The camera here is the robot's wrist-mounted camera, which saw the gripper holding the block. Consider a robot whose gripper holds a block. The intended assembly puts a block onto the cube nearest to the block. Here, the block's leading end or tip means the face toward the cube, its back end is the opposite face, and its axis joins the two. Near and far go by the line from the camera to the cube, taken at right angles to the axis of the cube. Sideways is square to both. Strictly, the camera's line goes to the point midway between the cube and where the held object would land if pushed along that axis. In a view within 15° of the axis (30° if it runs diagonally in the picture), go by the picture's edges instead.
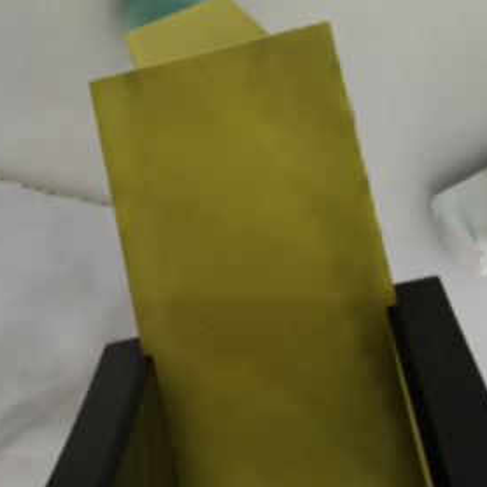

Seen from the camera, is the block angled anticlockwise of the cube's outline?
No
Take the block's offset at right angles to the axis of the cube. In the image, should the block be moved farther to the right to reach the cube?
Yes
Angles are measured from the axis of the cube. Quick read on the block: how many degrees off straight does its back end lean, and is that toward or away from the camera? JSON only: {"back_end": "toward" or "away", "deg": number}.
{"back_end": "toward", "deg": 12.7}
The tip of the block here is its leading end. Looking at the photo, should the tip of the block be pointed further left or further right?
It should be pointed further left.
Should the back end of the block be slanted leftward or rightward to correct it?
It should be slanted rightward.
